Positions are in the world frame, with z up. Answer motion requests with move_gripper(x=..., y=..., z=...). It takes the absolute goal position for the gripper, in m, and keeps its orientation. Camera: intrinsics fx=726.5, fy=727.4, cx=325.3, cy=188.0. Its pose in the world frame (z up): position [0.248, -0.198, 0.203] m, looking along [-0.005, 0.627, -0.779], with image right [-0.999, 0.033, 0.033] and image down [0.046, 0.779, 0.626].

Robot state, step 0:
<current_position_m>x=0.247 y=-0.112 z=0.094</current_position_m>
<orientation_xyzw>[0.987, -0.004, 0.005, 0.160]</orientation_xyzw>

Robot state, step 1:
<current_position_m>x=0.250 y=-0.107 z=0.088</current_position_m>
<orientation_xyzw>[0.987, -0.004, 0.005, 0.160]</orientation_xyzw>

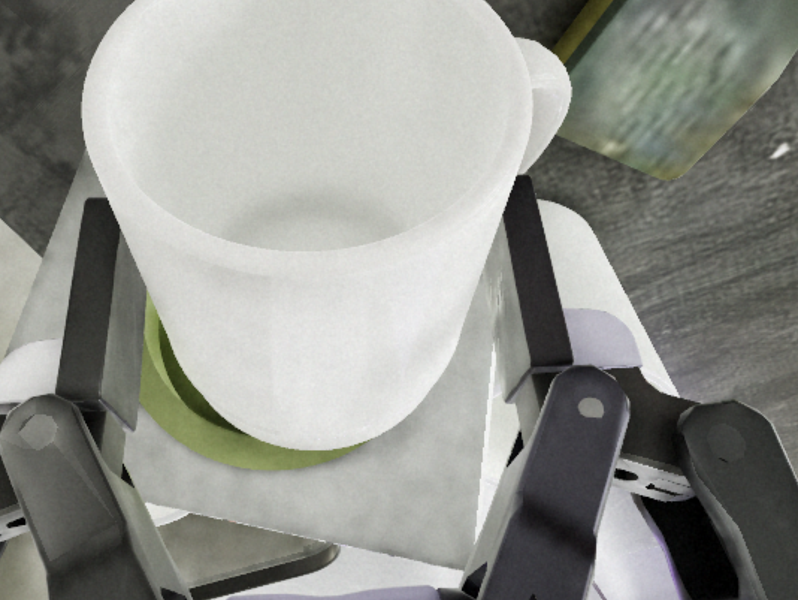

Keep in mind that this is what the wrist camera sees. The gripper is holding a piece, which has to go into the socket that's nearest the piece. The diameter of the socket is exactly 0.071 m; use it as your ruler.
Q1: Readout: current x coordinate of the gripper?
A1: 0.250 m
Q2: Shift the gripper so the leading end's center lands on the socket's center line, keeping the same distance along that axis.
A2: move_gripper(x=0.260, y=-0.110, z=0.081)
